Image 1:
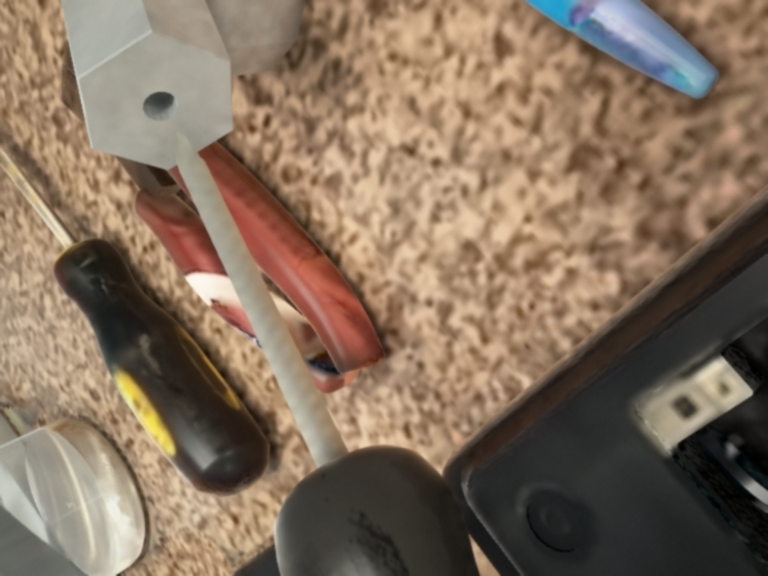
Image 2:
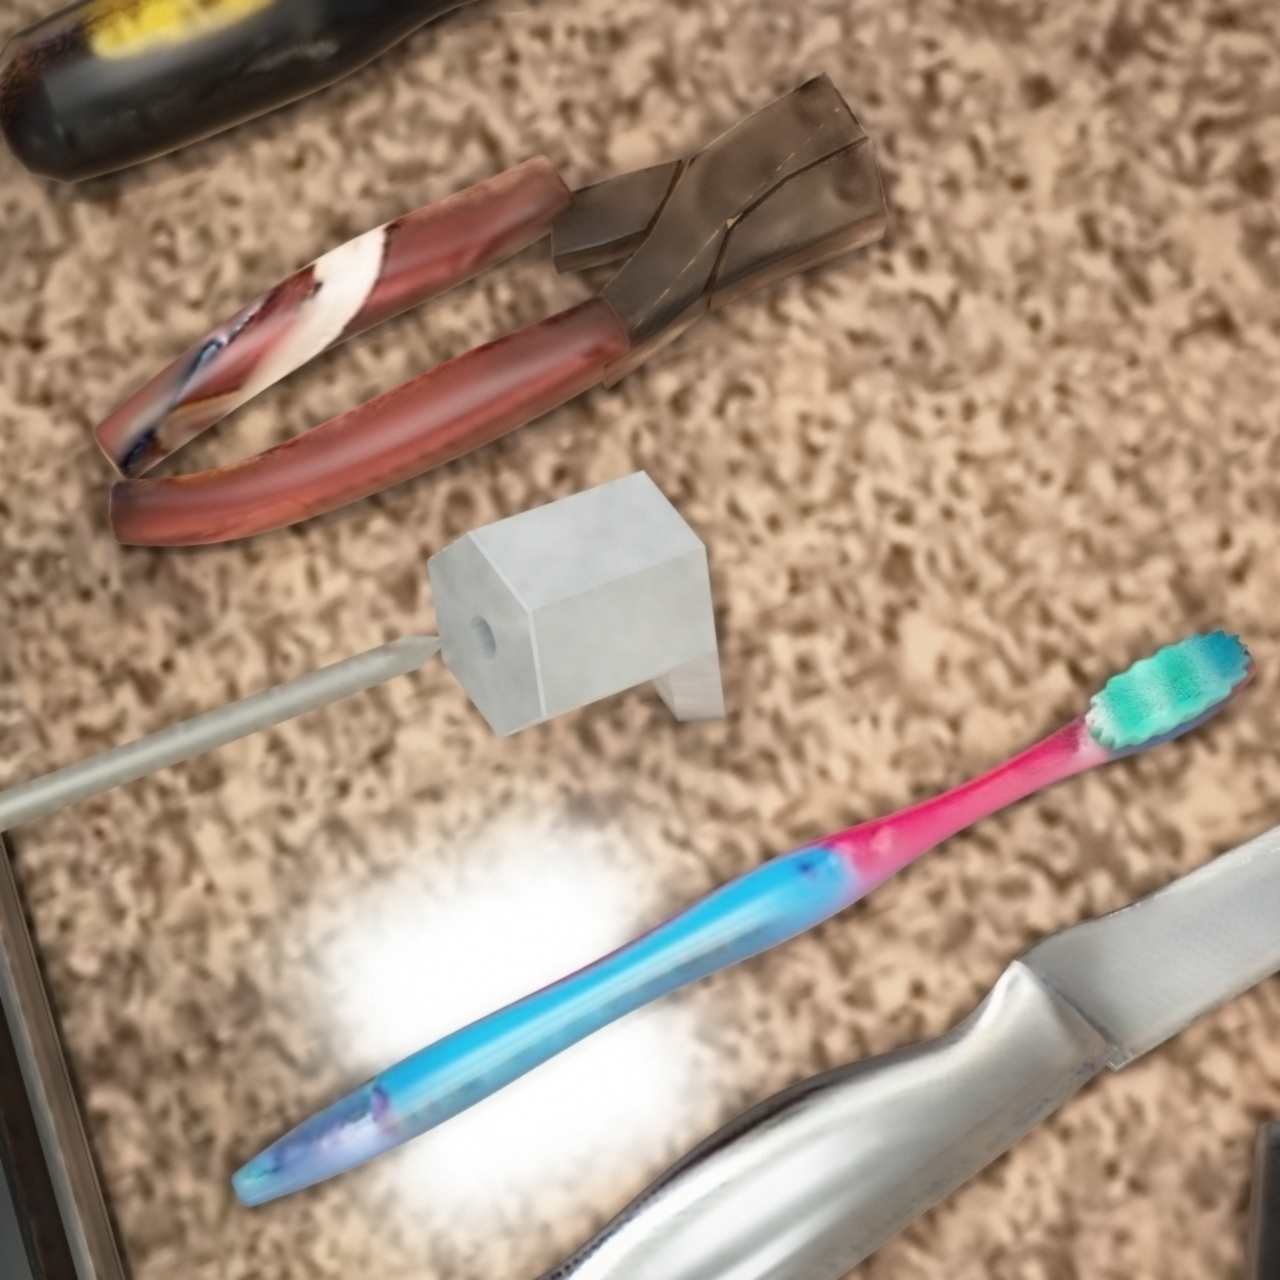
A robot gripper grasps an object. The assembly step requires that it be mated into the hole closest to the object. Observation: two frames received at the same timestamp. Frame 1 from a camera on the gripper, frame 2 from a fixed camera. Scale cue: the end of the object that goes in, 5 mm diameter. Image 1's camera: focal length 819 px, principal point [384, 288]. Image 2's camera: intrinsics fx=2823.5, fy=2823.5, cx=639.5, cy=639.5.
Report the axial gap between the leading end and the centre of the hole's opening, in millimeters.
4.8
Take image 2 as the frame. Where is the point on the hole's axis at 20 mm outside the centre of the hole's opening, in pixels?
[360, 683]
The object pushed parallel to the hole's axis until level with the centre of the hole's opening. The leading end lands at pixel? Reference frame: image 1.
[171, 118]
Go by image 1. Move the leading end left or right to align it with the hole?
Left
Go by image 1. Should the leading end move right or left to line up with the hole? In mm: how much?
1.3 mm left
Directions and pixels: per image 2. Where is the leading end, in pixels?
[441, 640]
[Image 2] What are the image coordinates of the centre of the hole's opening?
[483, 637]
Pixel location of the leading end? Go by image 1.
[176, 133]
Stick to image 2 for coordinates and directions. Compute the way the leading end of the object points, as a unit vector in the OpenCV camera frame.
[0.86, -0.35, 0.37]
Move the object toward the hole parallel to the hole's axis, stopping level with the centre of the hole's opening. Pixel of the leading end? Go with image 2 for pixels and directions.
[470, 630]
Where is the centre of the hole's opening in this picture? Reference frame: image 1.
[160, 106]
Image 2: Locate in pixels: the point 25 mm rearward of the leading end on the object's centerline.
[280, 703]
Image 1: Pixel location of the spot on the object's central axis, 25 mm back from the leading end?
[219, 222]
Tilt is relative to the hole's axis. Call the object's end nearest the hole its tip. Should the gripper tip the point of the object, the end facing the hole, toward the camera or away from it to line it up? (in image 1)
Away from it
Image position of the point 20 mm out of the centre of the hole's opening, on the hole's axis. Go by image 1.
[181, 172]
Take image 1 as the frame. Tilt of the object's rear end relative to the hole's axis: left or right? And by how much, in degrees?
6 deg right
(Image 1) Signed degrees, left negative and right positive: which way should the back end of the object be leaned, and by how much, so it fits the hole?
-6°
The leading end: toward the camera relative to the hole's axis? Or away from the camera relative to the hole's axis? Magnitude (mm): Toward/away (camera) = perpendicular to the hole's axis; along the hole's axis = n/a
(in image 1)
3.4 mm away
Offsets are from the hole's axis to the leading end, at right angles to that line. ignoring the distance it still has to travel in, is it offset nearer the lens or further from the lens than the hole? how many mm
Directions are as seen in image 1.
further from the lens, 3.4 mm
